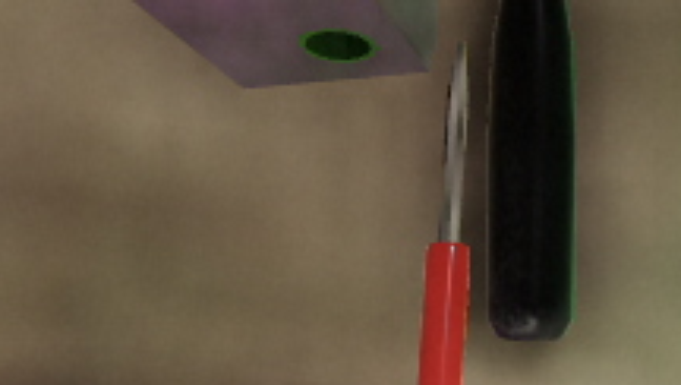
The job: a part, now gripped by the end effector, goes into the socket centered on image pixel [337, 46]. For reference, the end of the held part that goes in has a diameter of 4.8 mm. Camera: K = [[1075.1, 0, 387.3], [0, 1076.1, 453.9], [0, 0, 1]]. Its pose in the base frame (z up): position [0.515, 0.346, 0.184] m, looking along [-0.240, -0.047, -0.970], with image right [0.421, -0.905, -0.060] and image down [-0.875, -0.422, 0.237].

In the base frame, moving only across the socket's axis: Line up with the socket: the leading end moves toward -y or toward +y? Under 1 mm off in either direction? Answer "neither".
+y
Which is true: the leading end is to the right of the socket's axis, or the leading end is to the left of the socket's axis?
Right
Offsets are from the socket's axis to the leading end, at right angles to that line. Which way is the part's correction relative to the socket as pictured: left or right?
Left
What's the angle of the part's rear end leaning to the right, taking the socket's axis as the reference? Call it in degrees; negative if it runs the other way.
-1
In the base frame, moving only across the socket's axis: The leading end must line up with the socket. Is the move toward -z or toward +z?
-z
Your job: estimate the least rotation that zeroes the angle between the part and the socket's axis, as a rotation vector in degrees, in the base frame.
[0, -1, 0]
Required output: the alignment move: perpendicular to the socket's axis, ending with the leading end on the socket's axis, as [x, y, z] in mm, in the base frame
[-5.6, 12.2, -1.6]
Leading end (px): (460, 44)
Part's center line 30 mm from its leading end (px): (443, 321)
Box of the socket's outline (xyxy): [304, 31, 370, 59]
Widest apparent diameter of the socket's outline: 66 px
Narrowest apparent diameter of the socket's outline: 27 px
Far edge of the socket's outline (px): (338, 59)
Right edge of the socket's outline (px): (371, 48)
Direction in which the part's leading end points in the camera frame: [0.07, -1.00, 0.05]
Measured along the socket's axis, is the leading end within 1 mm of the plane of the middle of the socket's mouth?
Yes
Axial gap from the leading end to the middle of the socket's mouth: 0 mm
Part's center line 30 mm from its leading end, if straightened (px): (445, 322)
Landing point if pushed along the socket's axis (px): (460, 44)
